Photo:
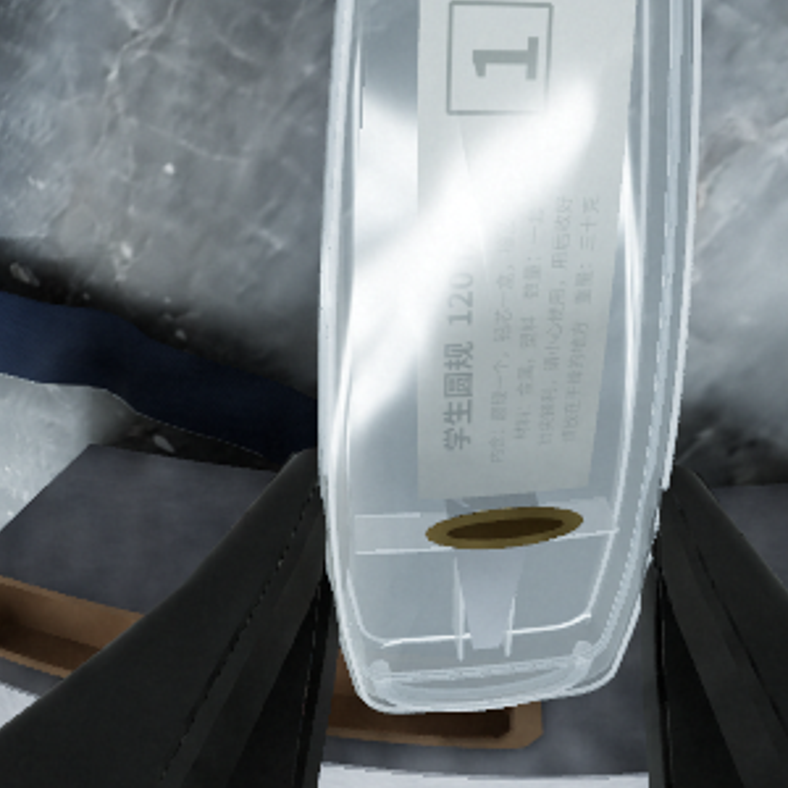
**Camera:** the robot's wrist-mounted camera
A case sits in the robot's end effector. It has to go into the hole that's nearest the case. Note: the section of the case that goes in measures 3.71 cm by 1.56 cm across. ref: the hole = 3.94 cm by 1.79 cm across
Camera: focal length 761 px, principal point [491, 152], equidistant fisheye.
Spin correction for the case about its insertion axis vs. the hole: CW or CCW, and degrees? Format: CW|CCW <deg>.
CW 11
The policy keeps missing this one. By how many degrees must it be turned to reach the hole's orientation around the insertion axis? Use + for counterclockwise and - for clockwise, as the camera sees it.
-11°
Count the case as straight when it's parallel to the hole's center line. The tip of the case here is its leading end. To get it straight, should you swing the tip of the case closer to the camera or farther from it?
closer
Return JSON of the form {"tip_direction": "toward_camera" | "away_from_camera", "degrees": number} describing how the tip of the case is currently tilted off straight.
{"tip_direction": "away_from_camera", "degrees": 9}
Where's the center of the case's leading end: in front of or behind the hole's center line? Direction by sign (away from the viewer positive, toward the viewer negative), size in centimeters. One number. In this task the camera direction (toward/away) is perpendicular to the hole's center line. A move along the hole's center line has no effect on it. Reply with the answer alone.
-0.19
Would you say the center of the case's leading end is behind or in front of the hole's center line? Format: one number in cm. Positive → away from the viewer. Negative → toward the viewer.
-0.19
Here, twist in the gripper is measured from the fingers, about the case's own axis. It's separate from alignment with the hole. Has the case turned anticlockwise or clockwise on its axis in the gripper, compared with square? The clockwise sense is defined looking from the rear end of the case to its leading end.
Anticlockwise
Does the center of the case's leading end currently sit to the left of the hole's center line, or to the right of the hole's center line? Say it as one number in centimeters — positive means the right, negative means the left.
1.42
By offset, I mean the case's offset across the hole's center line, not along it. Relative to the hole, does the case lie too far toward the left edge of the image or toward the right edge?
It lies too far toward the right edge.
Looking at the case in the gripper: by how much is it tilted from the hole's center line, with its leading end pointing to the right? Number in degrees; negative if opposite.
0
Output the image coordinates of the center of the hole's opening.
[396, 695]
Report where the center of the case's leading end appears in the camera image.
[481, 702]
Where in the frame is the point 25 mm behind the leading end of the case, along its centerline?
[486, 615]
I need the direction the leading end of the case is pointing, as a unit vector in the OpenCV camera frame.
[-0.04, 0.96, 0.27]
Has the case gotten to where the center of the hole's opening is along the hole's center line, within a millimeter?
Yes
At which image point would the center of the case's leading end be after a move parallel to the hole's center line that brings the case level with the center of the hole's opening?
[481, 704]
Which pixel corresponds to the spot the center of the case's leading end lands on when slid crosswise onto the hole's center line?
[396, 694]
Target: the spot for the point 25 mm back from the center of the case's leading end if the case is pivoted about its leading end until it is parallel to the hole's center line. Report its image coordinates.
[486, 597]
